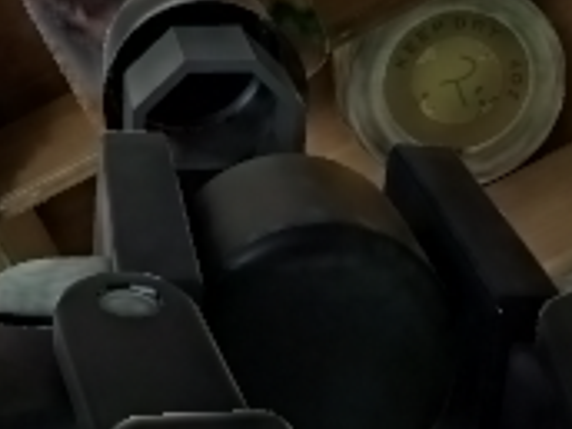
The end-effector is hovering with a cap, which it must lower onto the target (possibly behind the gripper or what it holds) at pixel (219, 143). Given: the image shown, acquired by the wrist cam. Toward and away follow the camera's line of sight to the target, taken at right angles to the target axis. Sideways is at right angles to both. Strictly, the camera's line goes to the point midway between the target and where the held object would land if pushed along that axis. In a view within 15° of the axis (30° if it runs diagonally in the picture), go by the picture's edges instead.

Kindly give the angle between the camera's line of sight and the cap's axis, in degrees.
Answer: 29 degrees
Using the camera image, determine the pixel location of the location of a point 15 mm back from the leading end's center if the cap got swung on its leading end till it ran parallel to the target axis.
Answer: [312, 344]
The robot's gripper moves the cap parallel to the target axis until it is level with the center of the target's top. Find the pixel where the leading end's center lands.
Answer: [252, 186]
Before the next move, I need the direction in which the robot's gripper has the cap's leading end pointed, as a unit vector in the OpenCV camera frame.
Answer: [-0.04, -0.22, 0.97]
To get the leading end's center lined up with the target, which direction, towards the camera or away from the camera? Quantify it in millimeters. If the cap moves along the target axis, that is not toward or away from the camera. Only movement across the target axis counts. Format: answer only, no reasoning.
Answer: towards, 7 mm
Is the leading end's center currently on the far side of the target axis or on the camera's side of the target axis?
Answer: far side
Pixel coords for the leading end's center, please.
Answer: [285, 272]
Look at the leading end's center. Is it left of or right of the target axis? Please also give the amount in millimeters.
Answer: right, 2 mm
